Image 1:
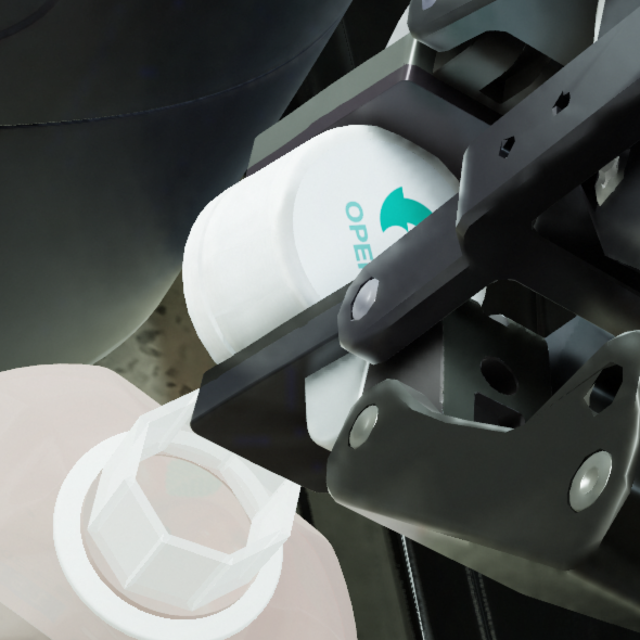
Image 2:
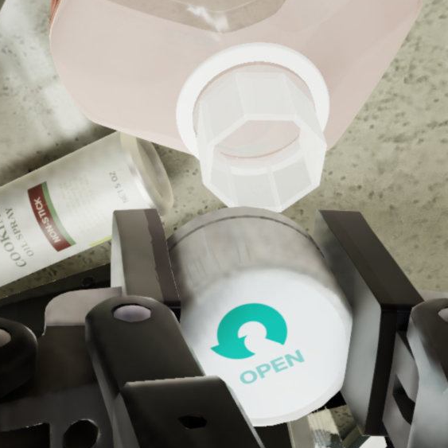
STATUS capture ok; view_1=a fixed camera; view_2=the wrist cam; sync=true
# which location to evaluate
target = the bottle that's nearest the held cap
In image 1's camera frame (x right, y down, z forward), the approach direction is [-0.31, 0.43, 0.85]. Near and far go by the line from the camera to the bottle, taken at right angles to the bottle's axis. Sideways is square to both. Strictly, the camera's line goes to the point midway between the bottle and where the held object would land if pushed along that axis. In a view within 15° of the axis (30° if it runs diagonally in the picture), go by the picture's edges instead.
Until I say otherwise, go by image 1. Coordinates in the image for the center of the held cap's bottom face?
[290, 296]

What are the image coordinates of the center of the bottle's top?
[214, 475]

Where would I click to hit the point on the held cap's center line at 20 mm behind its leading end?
[378, 238]

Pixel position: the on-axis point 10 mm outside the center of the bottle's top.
[239, 445]

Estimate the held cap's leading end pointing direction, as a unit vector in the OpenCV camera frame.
[-0.50, 0.33, 0.80]

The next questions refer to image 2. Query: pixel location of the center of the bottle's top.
[263, 165]

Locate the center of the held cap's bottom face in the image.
[236, 288]

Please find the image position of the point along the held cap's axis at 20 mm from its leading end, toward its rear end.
[256, 348]

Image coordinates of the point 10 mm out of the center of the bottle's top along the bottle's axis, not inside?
[271, 193]

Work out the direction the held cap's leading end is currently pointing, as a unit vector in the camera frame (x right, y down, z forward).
[0.03, -0.42, 0.91]

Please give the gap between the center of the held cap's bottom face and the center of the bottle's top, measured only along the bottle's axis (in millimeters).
34.1 mm

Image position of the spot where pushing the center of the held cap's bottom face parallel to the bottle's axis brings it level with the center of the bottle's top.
[216, 179]

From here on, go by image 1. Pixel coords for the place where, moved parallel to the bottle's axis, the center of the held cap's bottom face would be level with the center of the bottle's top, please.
[203, 407]

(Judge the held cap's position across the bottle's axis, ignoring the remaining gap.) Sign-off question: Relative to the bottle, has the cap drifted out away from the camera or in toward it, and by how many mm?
Out away from the camera, 7.1 mm

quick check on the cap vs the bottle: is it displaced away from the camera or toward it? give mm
away from the camera, 7.1 mm

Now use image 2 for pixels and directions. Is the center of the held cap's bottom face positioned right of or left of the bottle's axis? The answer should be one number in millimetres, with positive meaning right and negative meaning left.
-9.7
